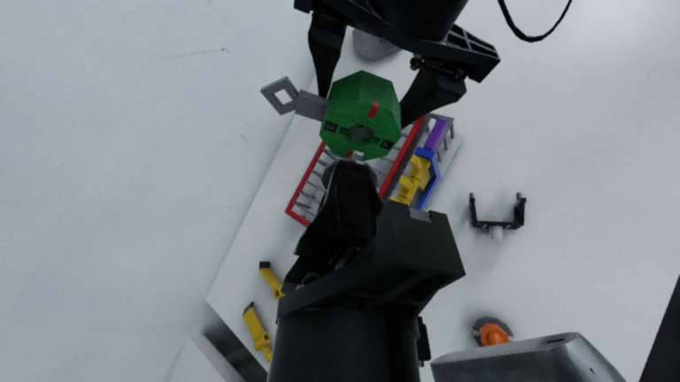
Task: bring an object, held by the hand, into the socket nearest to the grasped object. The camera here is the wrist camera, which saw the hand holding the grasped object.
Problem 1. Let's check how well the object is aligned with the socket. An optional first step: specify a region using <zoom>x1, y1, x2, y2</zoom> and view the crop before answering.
<zoom>280, 80, 410, 210</zoom>
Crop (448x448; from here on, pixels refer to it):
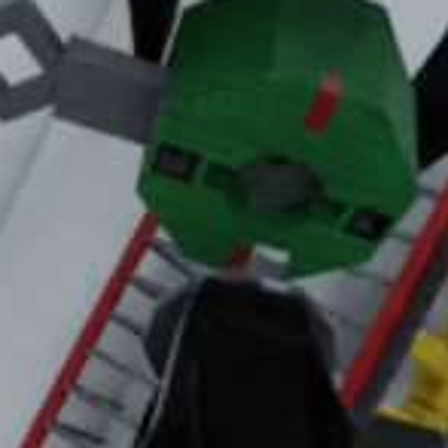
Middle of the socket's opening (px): (273, 194)
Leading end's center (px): (245, 302)
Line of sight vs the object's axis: 43°
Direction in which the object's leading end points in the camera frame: [0.10, -0.74, 0.66]
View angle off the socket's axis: 45°
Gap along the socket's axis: 38.2 mm
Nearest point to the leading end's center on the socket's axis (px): (264, 315)
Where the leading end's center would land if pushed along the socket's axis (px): (256, 180)

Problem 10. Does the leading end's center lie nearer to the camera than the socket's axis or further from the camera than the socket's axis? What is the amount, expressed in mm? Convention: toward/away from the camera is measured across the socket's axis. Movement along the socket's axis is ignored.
4.3 mm nearer

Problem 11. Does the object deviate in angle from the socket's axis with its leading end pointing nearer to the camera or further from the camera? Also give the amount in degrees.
10° further

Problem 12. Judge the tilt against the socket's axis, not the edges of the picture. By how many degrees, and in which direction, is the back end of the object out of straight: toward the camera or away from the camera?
10°, toward the camera

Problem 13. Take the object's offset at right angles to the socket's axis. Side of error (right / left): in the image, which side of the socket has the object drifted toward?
Left

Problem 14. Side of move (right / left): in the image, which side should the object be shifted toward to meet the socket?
Right
